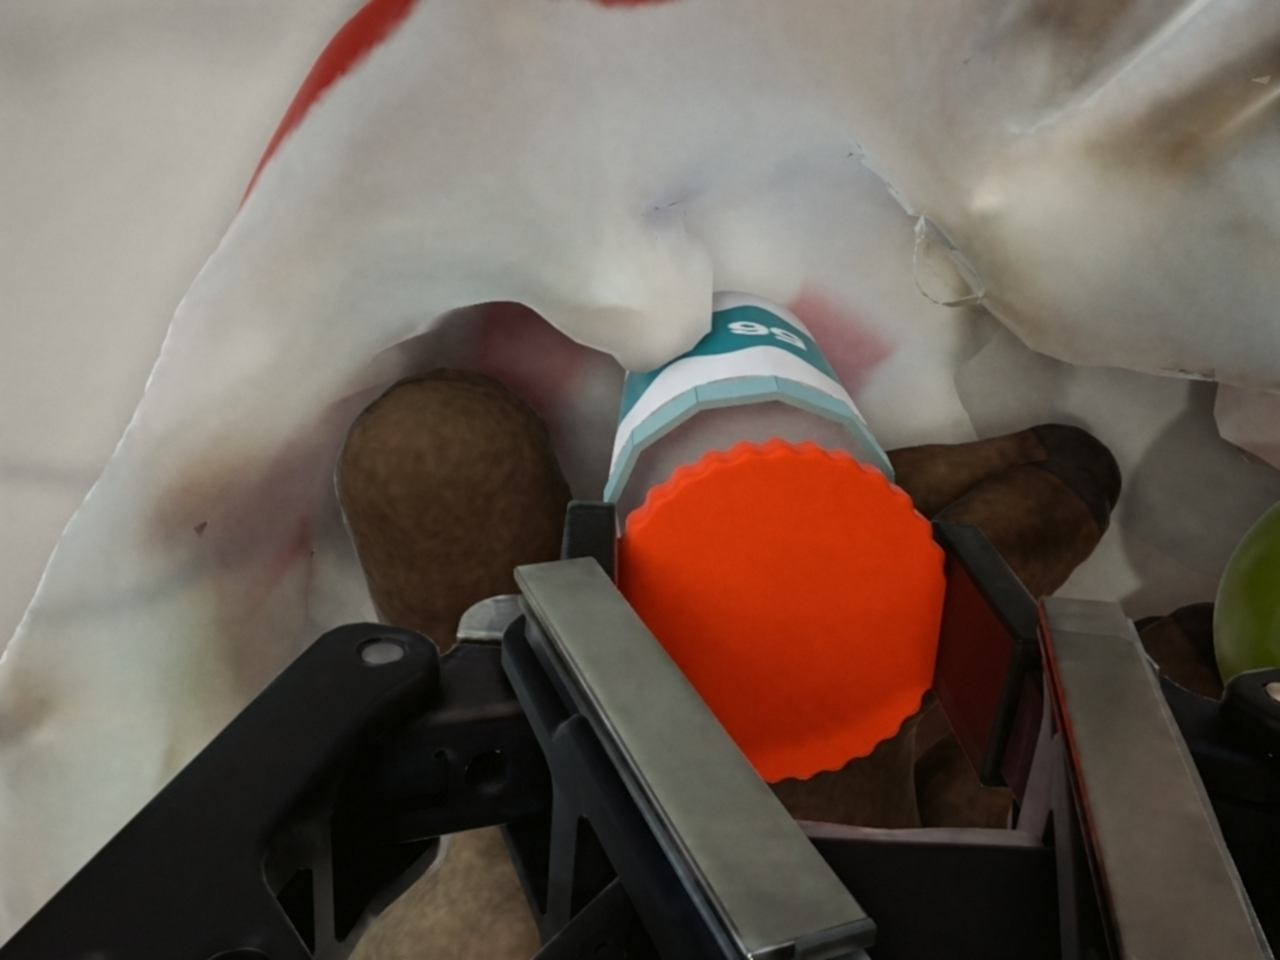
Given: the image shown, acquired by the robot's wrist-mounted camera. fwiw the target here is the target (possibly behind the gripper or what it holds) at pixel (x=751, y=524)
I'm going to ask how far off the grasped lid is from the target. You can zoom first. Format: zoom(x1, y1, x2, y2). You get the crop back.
zoom(440, 390, 990, 940)
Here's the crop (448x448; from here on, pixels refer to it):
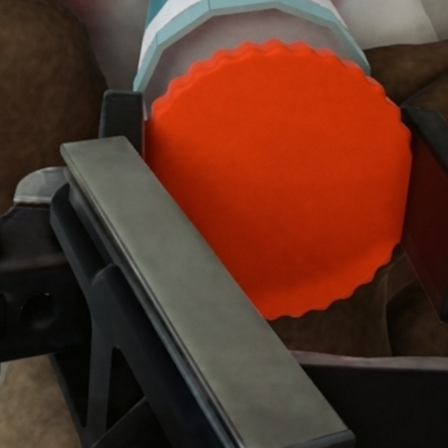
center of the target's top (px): (253, 109)
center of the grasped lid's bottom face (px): (269, 174)
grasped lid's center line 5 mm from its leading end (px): (273, 184)
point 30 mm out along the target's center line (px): (273, 209)
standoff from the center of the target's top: 9.6 mm
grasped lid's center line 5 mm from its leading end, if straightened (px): (272, 191)
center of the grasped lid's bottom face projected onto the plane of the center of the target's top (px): (263, 144)
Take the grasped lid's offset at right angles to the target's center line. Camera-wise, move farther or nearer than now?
Nearer
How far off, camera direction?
8.6 mm too far from the camera.
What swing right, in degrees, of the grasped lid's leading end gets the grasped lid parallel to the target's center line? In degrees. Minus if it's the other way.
+4.9
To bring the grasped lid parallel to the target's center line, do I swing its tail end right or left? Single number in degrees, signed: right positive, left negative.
-4.9
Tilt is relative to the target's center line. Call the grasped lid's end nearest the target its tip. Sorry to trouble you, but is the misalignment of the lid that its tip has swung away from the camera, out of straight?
Yes
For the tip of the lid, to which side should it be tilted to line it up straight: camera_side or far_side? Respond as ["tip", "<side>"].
["tip", "camera_side"]
